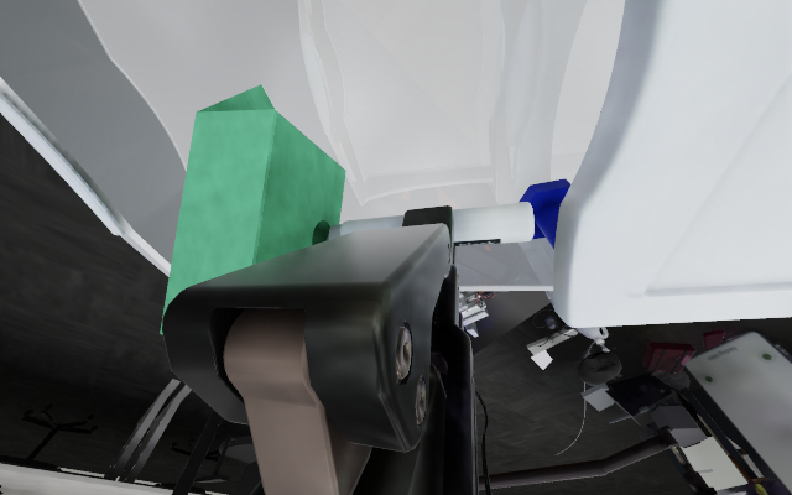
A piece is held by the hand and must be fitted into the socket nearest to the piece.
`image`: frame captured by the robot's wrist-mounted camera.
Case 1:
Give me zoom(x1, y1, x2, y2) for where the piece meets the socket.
zoom(270, 170, 400, 300)
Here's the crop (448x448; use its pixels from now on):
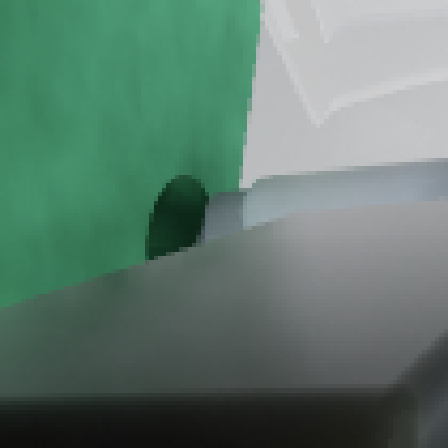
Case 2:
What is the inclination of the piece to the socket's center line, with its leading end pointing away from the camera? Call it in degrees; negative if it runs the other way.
3
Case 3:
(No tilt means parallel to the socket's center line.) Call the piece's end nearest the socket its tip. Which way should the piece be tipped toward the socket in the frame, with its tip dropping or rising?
rising
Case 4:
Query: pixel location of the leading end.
x=198, y=239
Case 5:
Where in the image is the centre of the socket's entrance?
x=182, y=240
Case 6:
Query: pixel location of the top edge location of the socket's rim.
x=188, y=175
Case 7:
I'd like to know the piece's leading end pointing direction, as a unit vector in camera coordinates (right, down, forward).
[-0.95, 0.07, 0.29]
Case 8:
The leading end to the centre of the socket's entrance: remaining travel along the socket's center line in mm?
2 mm
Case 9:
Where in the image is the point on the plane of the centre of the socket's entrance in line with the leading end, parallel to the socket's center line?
x=190, y=238
